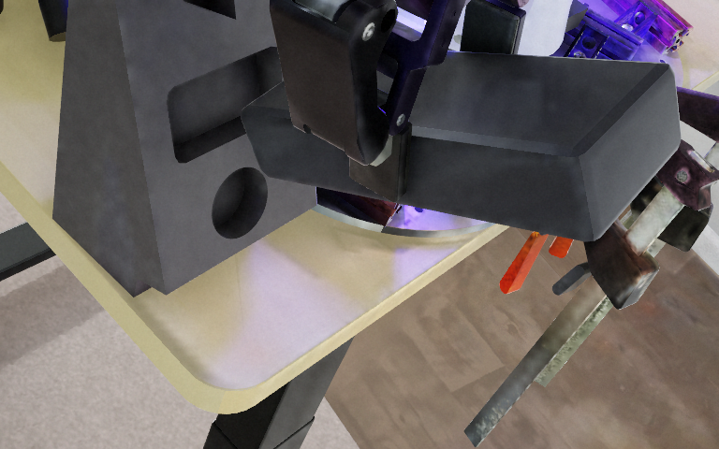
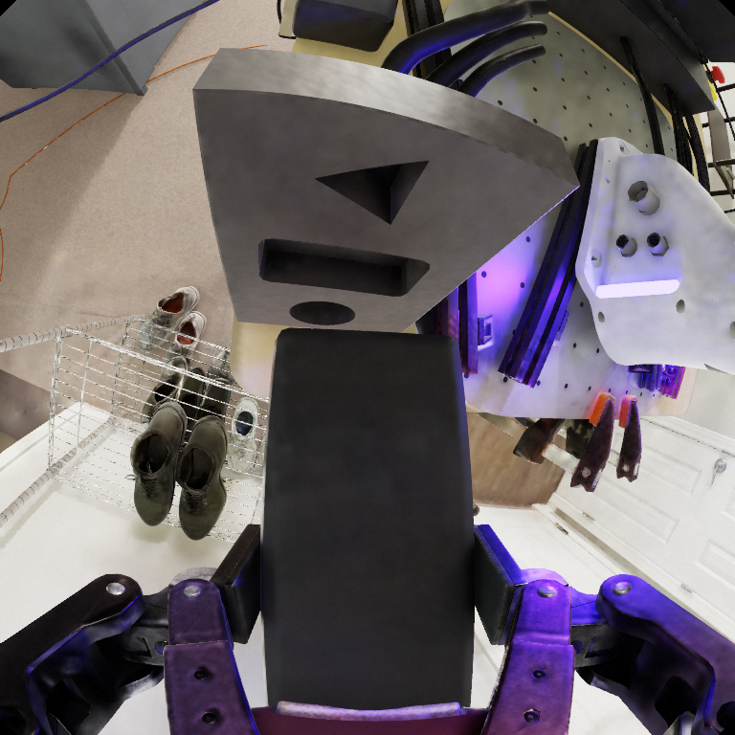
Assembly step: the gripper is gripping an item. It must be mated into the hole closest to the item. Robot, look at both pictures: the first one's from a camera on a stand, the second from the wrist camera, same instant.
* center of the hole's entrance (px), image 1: (229, 103)
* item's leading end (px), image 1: (297, 108)
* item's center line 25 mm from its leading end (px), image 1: (338, 113)
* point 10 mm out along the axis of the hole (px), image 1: (244, 109)
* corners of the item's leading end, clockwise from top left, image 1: (235, 111), (333, 44), (353, 105), (260, 175)
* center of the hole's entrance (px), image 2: (340, 270)
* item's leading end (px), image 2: (366, 347)
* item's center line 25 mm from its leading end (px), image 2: (366, 411)
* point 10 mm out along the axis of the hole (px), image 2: (339, 292)
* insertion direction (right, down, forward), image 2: [0.02, -0.98, 0.22]
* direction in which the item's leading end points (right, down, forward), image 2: [0.00, -0.92, 0.40]
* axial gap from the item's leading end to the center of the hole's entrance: 33 mm
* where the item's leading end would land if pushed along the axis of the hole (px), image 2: (368, 271)
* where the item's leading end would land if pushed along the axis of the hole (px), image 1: (246, 90)

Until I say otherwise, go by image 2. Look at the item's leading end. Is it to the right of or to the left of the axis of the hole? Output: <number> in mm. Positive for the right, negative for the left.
11

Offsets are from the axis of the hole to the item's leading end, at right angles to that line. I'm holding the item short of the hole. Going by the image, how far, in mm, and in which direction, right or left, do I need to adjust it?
11 mm, left

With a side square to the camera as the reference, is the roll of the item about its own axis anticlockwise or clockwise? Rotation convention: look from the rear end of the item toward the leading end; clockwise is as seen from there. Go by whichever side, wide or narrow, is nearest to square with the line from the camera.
clockwise

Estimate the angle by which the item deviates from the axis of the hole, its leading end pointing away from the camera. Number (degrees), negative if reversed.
11

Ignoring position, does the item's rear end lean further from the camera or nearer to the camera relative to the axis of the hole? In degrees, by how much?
nearer, 11°

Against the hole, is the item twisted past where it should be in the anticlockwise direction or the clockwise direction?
anticlockwise

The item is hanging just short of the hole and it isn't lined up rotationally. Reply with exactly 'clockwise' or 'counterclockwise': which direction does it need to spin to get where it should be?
clockwise

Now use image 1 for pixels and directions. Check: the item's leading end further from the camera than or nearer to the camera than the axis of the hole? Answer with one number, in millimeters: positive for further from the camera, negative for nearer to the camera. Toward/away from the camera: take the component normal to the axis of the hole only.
7

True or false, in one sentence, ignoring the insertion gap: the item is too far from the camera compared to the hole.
True, it is too far from the camera.

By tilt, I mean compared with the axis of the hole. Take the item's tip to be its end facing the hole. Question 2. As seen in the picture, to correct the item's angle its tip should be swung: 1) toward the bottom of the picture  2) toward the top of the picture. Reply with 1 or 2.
2

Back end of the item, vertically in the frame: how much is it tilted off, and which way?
8°, up
